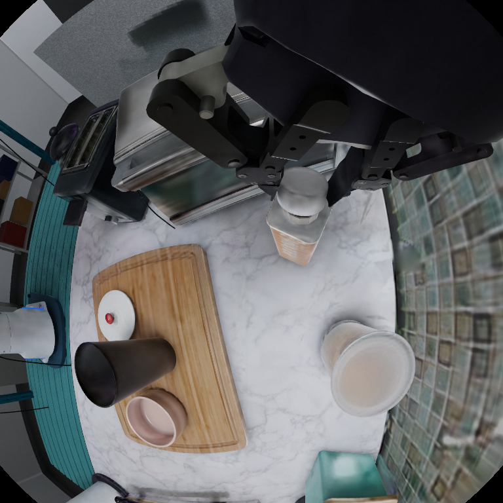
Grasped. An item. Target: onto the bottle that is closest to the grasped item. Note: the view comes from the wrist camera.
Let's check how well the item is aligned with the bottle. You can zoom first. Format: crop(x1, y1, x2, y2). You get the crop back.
crop(250, 160, 350, 260)
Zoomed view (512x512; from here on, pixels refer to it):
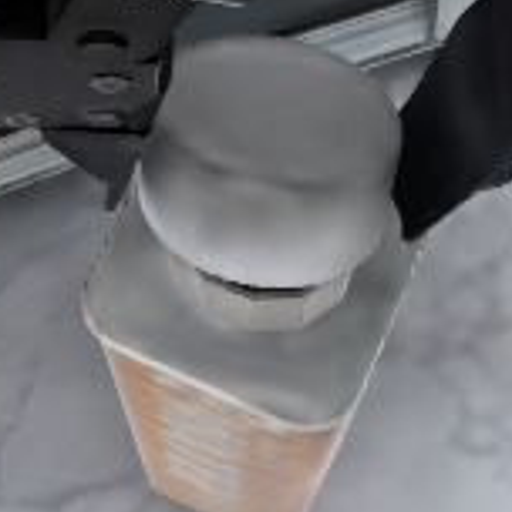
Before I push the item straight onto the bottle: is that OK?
No. Swing the item's rear end 5° left and 23° toward the camera, pivoting on its lower end. Shift the item 1.3 mm right and 6.5 mm away from the camera. Then guide it straight on.
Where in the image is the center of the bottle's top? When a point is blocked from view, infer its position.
(268, 209)
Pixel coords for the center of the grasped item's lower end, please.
(261, 201)
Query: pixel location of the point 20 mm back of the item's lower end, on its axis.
(277, 109)
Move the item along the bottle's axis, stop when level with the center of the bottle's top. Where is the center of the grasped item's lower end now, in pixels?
(259, 241)
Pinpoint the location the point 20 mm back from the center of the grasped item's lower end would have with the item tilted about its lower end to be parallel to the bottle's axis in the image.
(263, 145)
